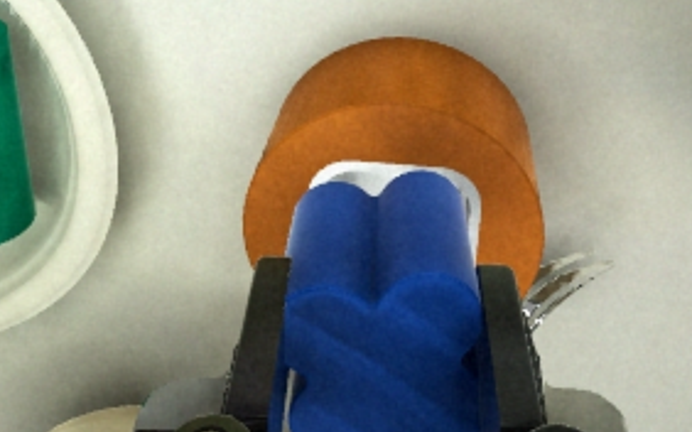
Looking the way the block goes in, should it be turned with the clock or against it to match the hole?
With it

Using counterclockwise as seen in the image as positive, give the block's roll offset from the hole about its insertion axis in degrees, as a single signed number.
10.8

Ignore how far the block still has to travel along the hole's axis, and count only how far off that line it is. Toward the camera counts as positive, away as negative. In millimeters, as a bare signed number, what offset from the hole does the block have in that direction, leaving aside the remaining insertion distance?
16

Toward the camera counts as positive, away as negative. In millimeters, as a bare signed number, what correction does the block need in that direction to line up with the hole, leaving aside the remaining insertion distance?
-16

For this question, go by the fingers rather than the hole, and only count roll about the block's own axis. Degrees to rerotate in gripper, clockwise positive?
+10.6°

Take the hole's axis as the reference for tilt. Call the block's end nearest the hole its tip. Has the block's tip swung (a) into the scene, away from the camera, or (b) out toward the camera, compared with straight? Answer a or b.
a

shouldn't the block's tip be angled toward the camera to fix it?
yes

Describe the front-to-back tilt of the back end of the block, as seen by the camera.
Leaning toward the camera

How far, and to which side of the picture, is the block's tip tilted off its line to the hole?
3.5° to the left

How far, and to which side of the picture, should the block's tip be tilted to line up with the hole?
3.5° to the right
